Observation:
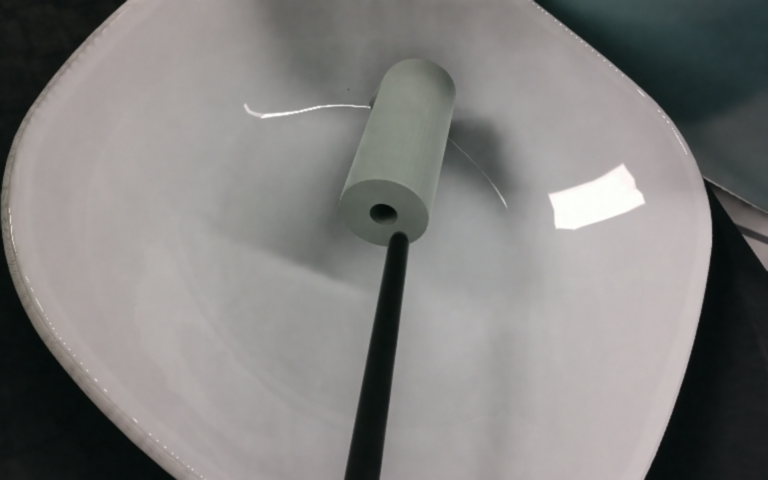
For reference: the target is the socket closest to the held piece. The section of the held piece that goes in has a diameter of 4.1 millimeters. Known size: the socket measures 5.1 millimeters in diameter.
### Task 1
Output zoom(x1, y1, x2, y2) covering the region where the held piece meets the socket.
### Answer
zoom(300, 170, 490, 360)
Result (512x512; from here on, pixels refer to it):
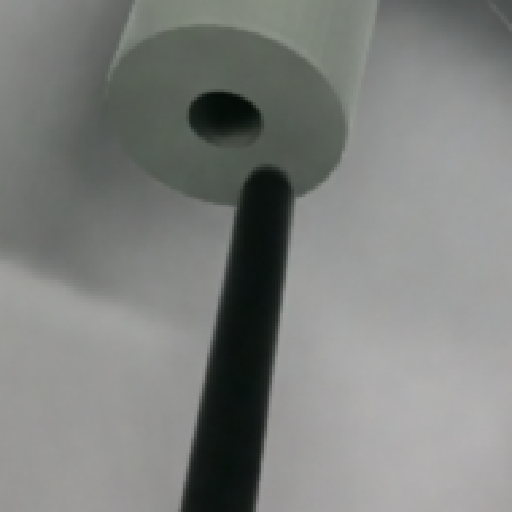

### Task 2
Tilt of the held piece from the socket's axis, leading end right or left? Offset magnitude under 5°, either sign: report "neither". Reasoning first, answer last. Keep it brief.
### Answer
Leading end at (270, 177)
10 mm back along its center line: (253, 286)
If it were straight, that would be at (242, 287)
The difference has a component of 9.9 px right
At about 16.03 px/mm, that's 9.9 / 16.03 = 0.6 mm
Its rear end leans asin(0.6 / 10) = 3° that way, so its leading end points left
Answer: neither

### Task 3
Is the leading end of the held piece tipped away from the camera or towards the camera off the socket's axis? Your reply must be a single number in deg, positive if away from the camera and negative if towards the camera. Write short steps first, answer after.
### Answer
If it were straight, the held piece would be seen about 46° from end-on
It's seen about 44° from end-on
Its rear end leans 46 - 44 = 2° towards the camera, so its leading end points away from the camera
Answer: 2

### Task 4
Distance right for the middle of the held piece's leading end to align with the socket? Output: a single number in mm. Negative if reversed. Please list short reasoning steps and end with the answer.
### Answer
Leading end at (270, 177), socket at (225, 120)
Gap along the axis ≈ 2.8 mm
Pushed straight in, it lands at (277, 148)
Its miss has a component of 57.8 px right
Scale that way ≈ 14.9 px/mm
Offset = 57.8 / 14.9 = 3.9 mm
Answer: -3.9

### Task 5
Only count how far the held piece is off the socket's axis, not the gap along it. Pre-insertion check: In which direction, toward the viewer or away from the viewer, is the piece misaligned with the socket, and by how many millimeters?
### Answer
Away from the viewer, 1.3 mm

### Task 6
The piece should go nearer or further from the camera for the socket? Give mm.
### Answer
Nearer, 1.3 mm.
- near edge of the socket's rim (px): (232, 92)
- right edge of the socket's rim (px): (263, 130)
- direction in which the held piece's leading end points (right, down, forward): [0.13, -0.69, 0.71]
